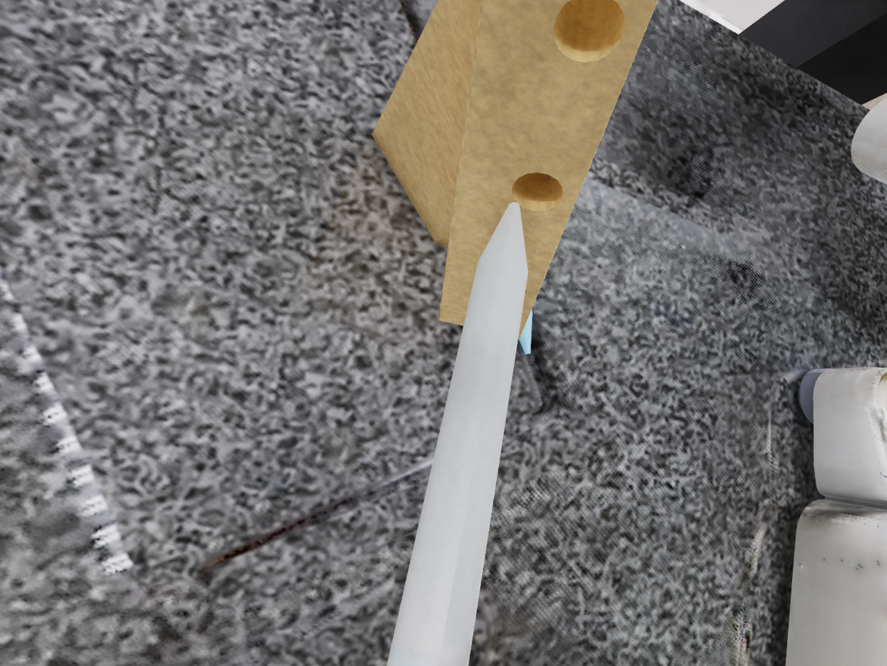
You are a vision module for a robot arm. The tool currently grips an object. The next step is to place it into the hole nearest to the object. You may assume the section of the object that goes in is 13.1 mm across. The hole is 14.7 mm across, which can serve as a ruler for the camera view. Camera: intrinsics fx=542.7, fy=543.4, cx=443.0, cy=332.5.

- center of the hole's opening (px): (537, 192)
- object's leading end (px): (514, 206)
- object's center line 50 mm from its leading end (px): (483, 366)
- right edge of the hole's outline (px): (562, 196)
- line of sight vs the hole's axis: 44°
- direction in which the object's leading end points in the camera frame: [0.20, -0.85, 0.48]
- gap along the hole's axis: 11.4 mm
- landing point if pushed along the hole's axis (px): (519, 177)
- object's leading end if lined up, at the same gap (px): (532, 221)
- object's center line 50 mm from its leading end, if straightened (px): (483, 364)
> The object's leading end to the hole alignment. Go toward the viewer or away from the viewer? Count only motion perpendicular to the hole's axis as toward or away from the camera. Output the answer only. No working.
away
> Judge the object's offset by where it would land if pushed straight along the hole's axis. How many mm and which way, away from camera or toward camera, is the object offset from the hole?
4.7 mm toward the camera.
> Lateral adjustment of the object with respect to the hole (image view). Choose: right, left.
Right
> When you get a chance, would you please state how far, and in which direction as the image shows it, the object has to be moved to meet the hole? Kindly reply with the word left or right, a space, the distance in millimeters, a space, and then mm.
right 5.6 mm
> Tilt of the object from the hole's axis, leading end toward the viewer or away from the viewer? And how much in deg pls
toward, 1°
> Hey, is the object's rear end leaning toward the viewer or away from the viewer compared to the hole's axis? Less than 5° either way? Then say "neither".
neither
